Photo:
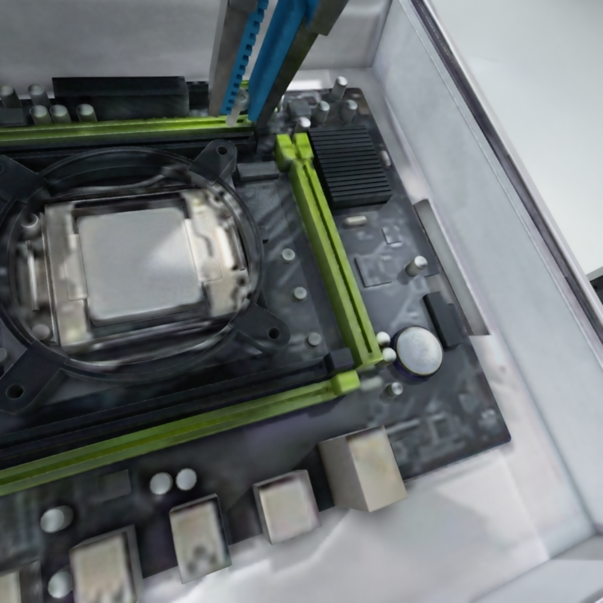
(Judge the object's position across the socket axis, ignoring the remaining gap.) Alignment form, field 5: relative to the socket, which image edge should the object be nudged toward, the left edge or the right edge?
Left edge
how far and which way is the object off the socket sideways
2.0 mm right
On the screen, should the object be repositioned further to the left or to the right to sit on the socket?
It should be repositioned further to the left.
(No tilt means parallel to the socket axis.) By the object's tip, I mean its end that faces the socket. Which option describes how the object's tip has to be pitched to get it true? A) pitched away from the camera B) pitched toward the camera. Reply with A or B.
B
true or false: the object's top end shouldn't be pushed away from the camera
false
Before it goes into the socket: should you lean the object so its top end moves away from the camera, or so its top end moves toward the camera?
away
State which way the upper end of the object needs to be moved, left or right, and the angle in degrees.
Left, 7.8 degrees
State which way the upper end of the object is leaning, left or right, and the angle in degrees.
Right, 7.8 degrees
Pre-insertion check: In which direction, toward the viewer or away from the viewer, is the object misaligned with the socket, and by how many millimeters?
Away from the viewer, 2.5 mm
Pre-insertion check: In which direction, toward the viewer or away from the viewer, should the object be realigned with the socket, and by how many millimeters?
Toward the viewer, 2.5 mm
